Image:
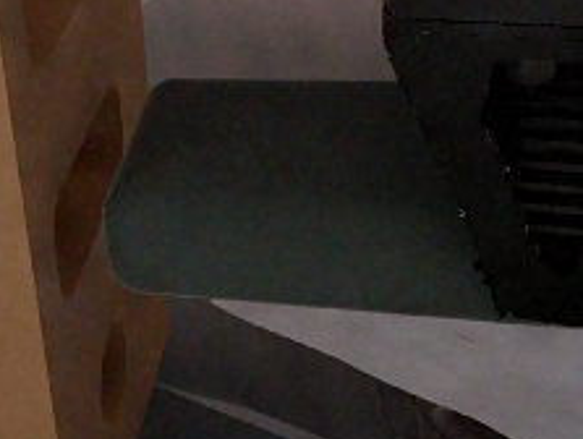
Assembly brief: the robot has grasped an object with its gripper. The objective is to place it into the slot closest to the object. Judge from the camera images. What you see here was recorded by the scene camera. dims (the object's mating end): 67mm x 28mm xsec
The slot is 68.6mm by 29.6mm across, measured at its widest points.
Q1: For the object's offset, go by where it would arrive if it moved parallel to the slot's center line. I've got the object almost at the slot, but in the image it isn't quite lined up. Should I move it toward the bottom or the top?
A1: bottom
